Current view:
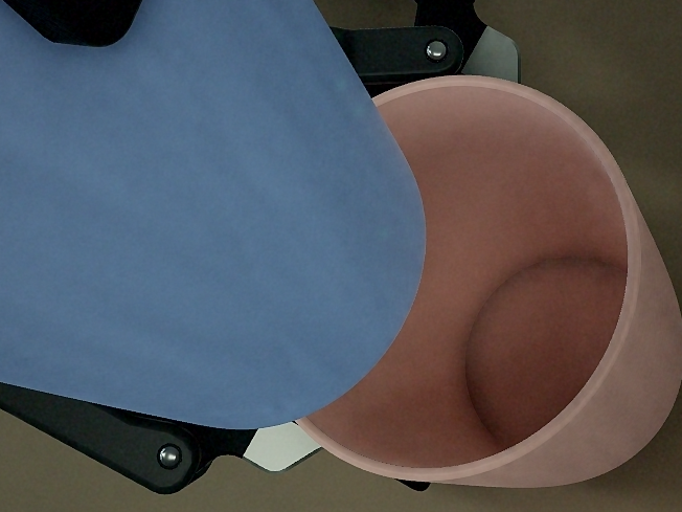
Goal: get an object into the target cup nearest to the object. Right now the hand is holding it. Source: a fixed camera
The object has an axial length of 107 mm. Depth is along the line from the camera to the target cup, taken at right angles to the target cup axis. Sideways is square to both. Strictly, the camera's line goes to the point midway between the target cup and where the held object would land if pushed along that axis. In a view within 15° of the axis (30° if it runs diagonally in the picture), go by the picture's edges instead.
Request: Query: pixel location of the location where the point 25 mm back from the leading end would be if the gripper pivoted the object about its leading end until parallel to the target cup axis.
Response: (206, 232)

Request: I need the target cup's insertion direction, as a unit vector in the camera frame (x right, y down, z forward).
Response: [0.40, 0.29, 0.87]

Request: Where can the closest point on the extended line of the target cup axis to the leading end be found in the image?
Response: (363, 221)

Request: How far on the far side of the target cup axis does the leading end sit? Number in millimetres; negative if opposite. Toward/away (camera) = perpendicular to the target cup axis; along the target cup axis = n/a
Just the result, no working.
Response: 8.3

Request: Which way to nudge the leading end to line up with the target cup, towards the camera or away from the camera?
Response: towards

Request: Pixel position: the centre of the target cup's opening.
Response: (432, 268)

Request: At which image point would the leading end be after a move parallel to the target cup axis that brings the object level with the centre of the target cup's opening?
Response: (361, 312)

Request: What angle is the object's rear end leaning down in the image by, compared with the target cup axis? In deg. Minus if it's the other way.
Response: -5

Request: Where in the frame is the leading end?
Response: (283, 272)

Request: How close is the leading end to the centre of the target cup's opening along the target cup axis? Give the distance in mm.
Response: 31.6 mm

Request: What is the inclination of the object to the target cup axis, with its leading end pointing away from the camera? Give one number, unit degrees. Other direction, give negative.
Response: -7
